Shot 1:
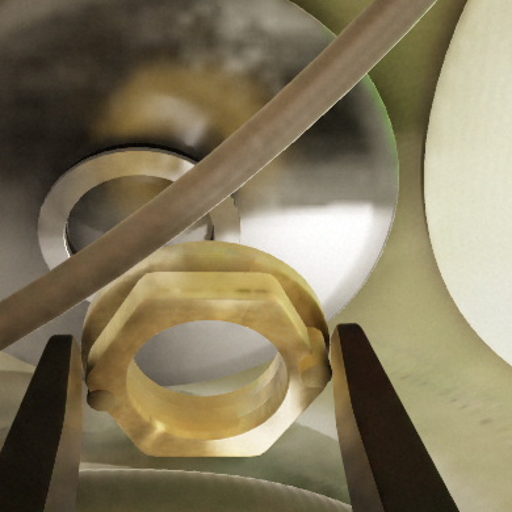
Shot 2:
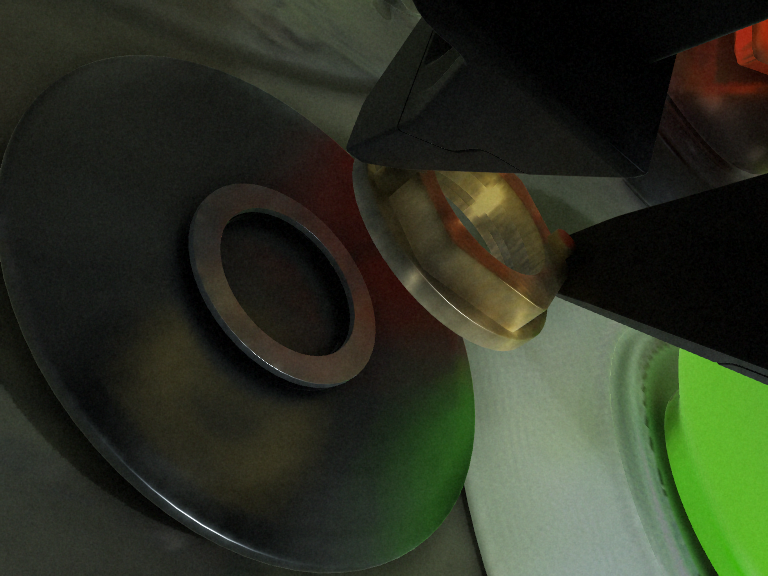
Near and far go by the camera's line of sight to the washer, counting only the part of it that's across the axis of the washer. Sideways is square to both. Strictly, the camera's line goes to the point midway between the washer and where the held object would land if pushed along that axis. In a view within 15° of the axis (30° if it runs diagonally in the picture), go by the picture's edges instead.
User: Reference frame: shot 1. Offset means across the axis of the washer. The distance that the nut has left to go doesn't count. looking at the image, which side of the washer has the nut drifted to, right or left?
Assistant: right
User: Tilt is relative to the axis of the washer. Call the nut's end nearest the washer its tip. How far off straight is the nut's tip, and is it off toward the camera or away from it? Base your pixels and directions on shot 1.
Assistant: 3°, away from the camera
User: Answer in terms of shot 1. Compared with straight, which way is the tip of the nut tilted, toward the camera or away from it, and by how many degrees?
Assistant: Away from the camera, 3°
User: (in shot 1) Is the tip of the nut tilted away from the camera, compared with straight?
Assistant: Yes
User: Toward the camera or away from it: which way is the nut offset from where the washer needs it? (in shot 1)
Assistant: Away
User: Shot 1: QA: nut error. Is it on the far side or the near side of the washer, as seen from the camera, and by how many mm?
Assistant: Far side, 2 mm
